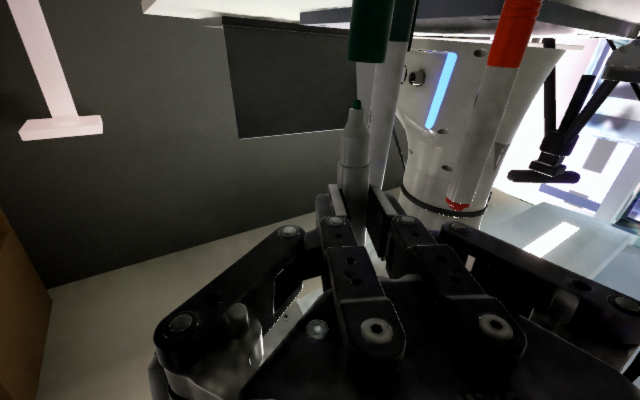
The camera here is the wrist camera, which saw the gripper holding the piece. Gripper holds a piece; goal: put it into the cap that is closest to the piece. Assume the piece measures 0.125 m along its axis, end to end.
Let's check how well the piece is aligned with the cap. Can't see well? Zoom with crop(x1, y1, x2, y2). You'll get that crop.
crop(300, 50, 430, 180)
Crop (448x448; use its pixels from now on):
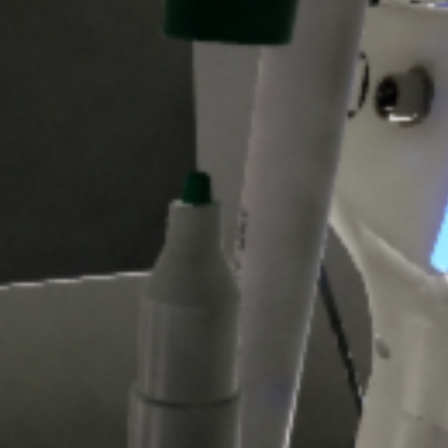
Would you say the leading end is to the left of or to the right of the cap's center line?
Left
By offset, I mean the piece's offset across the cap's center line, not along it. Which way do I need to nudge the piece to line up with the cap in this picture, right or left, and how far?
Right, 1.6 mm
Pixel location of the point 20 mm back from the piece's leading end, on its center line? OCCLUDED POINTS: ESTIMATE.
(191, 320)
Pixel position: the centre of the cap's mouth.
(226, 39)
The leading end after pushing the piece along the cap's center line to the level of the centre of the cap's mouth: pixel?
(212, 37)
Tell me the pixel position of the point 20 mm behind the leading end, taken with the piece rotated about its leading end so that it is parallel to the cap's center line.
(182, 319)
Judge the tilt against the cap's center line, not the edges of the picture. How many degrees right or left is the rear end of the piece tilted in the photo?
3.5° right.
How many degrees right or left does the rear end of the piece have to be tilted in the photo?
3.5° left.
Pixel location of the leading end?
(198, 171)
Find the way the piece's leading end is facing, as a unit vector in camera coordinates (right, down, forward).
[-0.01, -0.89, -0.46]
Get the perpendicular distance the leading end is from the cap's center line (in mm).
3.5
